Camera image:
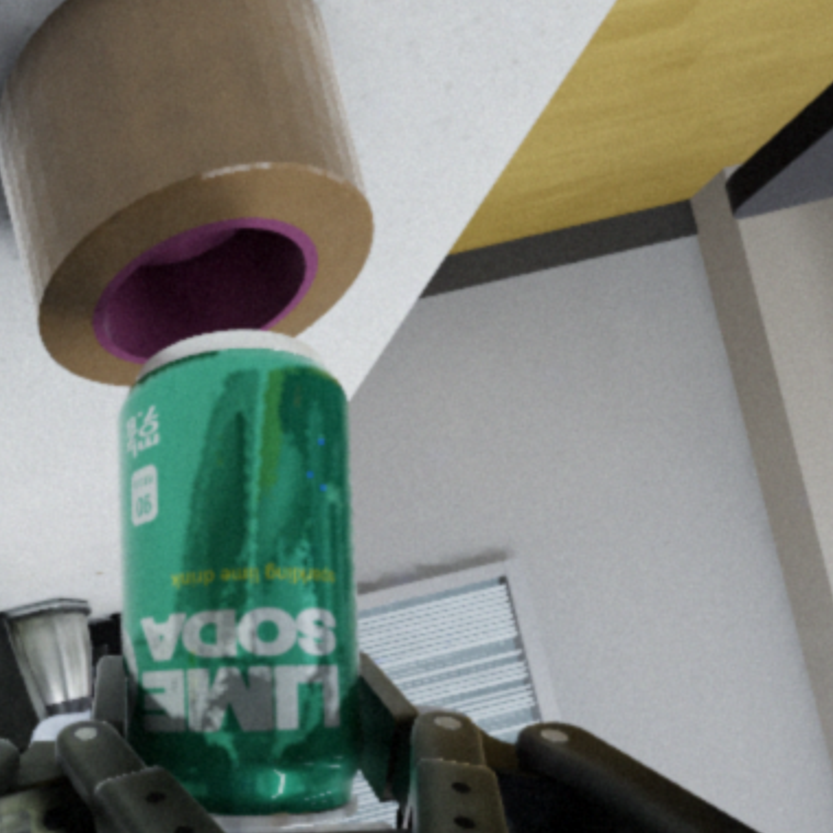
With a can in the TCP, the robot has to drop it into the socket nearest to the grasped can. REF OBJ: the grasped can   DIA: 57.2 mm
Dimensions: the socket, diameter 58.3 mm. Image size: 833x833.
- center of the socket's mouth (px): [204, 303]
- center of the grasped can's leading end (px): [229, 381]
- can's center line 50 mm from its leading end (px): [236, 579]
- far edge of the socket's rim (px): [216, 350]

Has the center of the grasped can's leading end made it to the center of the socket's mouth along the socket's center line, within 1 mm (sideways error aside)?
no
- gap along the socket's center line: 3.28 cm
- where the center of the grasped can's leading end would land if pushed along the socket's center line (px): [198, 255]
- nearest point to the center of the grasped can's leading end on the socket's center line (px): [231, 414]
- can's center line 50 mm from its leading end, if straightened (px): [276, 575]

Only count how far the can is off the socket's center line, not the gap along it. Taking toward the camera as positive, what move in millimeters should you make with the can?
-21.8 mm

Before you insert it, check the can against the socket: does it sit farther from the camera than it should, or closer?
Closer

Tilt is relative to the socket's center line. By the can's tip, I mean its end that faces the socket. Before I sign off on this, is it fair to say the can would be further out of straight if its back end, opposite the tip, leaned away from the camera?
No

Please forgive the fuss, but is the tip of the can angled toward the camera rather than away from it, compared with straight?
No

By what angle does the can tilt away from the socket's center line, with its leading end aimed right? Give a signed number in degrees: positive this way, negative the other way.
11

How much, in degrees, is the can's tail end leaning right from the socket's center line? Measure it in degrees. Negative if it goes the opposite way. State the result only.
-11

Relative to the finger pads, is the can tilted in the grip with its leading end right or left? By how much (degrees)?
0°
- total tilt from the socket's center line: 12°
